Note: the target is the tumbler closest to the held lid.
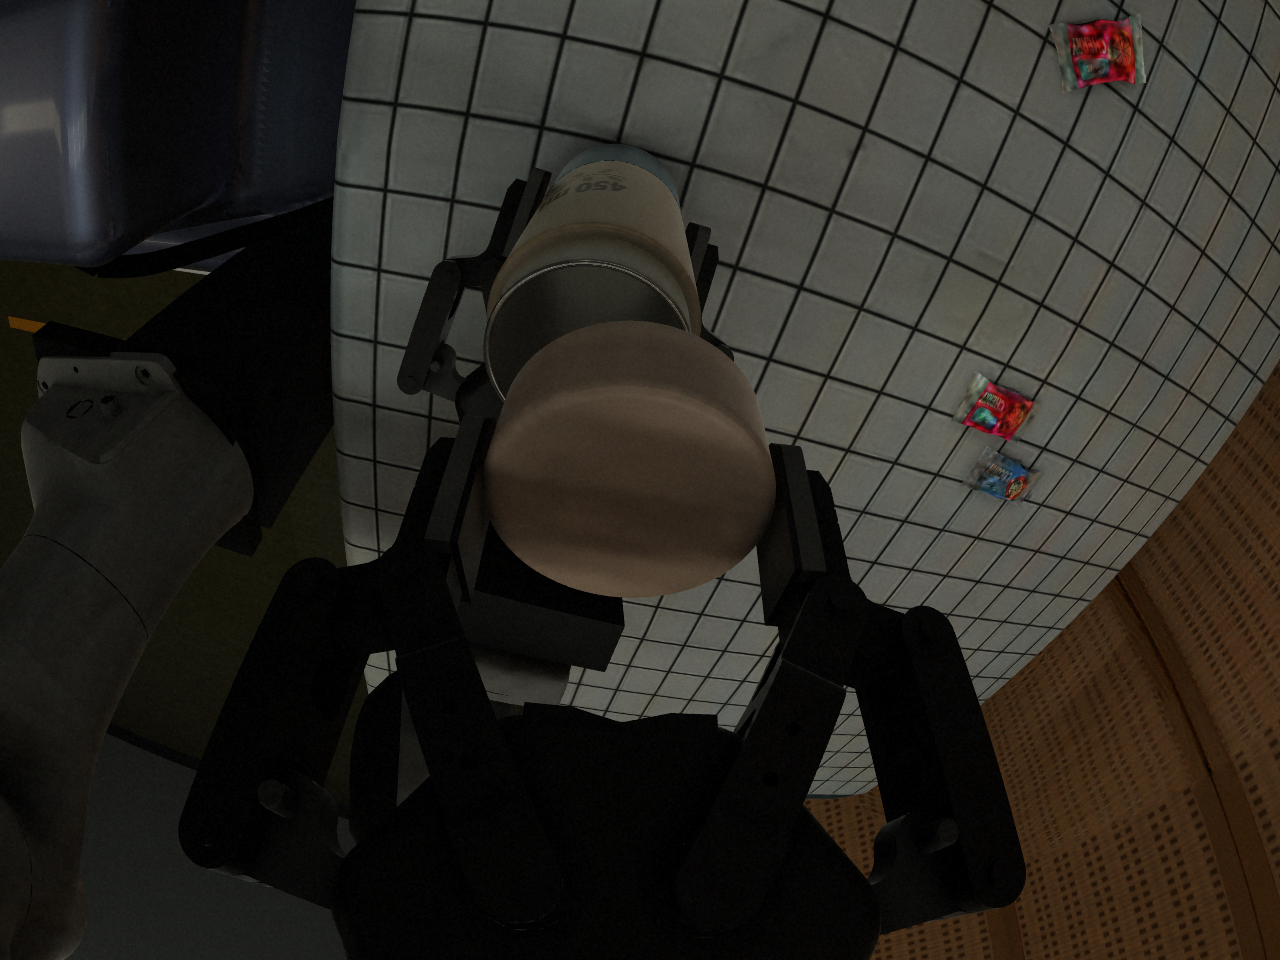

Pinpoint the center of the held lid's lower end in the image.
(631, 436)

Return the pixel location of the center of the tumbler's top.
(587, 359)

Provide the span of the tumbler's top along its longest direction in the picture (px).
212 px

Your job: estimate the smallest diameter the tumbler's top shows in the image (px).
185 px

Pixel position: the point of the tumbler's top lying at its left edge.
(481, 351)

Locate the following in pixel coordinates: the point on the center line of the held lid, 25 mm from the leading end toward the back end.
(627, 508)

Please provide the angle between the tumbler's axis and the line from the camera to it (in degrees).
29°

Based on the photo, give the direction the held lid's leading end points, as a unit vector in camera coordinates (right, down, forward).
[0.02, -0.66, 0.75]

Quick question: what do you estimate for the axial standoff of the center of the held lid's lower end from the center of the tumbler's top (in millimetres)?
21.6 mm

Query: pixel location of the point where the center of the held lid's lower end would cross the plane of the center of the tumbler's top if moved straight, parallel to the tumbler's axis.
(633, 390)

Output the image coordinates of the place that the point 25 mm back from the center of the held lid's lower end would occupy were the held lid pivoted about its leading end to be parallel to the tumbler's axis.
(629, 506)

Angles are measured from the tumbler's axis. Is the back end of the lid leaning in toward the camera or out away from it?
away

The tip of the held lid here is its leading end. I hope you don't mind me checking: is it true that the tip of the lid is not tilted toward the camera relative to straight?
No

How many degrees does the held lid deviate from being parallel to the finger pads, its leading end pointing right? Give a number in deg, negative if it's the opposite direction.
0

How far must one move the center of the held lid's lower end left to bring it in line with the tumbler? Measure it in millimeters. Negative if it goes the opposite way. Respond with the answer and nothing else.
+13.0

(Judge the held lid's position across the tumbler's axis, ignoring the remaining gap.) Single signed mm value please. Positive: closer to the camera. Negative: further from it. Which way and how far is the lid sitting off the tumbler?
-8.1

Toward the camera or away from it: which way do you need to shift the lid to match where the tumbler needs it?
Toward
